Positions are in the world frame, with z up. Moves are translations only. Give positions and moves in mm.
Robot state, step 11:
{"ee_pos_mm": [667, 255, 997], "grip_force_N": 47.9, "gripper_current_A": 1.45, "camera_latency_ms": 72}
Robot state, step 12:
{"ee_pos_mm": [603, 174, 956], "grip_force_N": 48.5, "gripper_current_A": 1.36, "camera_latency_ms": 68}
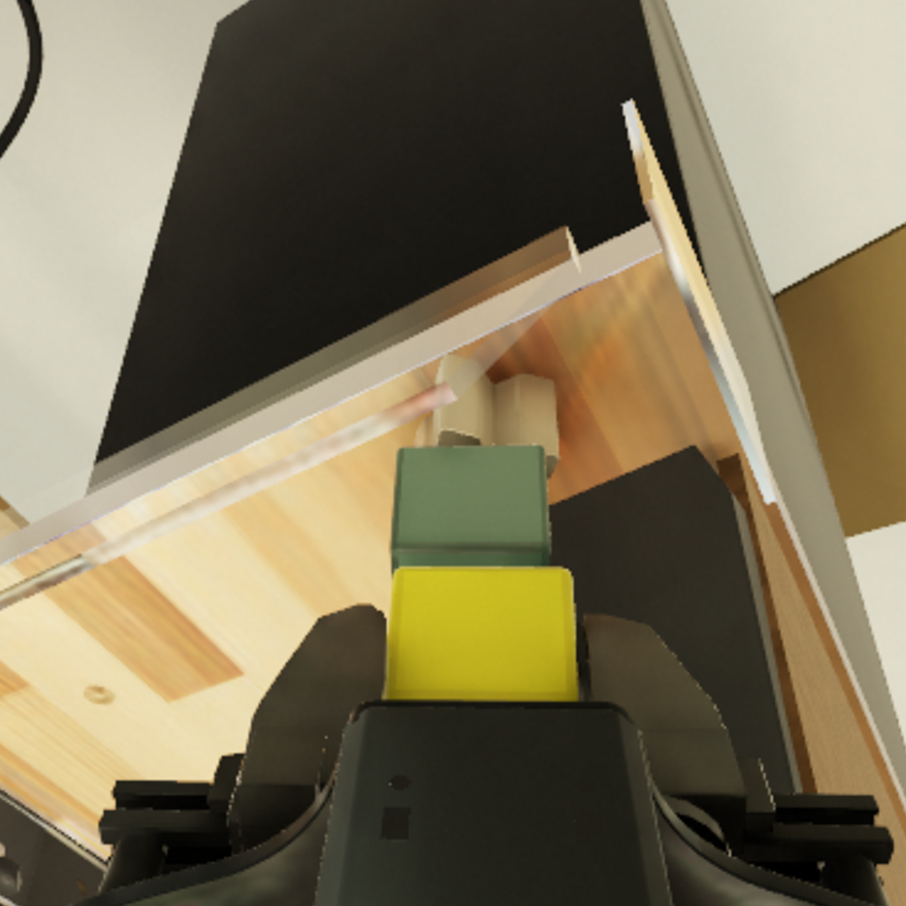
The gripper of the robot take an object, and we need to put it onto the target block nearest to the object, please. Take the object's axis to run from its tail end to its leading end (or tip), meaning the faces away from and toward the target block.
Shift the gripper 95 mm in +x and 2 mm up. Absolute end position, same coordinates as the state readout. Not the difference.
[698, 174, 958]

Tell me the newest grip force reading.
48.5 N

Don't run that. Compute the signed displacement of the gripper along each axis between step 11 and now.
[-64, -81, -41]

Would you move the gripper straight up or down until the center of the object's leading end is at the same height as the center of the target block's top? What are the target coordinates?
[603, 174, 937]
